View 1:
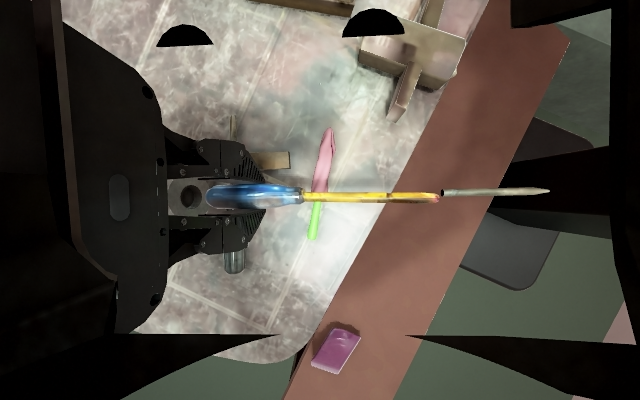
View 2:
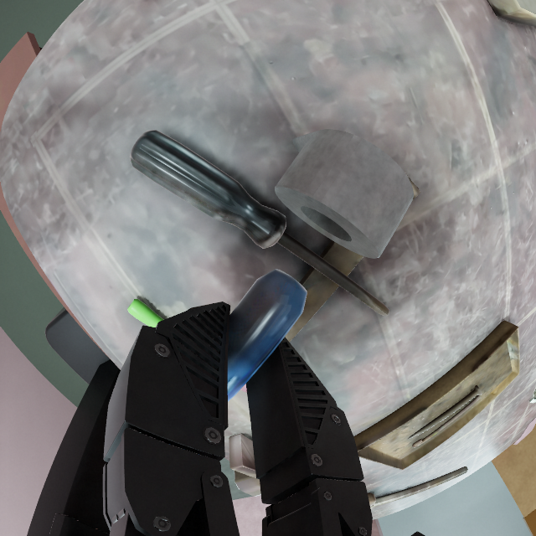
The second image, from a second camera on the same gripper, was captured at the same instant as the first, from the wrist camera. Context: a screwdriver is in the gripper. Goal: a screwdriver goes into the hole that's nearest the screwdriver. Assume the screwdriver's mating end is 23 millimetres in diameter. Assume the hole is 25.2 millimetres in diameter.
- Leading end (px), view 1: (209, 197)
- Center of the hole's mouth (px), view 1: (191, 197)
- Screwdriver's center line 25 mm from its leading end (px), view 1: (232, 196)
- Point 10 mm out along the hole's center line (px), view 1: (199, 197)
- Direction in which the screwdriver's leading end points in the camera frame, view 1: [-0.99, 0.01, 0.13]
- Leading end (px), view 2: (293, 277)
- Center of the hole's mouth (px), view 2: (325, 224)
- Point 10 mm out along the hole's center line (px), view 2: (312, 243)
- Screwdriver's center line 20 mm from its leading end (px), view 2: (264, 315)
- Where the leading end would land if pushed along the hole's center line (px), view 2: (328, 224)
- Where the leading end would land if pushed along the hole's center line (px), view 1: (189, 197)
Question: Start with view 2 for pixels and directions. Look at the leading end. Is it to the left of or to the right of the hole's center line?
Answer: Right
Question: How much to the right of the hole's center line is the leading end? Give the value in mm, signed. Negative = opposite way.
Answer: 1.1
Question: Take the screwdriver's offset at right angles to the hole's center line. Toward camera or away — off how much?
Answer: 2.8 mm toward the camera.
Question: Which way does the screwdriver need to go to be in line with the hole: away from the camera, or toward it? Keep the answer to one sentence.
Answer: It needs to go away from the camera.
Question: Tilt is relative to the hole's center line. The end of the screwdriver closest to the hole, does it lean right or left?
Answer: It leans right.
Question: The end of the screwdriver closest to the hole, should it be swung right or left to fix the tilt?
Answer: It should be swung left.
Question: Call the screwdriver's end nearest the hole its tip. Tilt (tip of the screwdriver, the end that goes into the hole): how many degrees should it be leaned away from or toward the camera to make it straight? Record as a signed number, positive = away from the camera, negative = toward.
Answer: 9°
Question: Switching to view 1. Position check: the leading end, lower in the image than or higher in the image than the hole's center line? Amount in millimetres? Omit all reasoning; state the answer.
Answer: 0.1 mm lower
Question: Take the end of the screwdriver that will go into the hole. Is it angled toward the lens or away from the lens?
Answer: Toward the lens
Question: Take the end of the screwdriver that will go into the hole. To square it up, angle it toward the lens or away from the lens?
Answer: Away from the lens
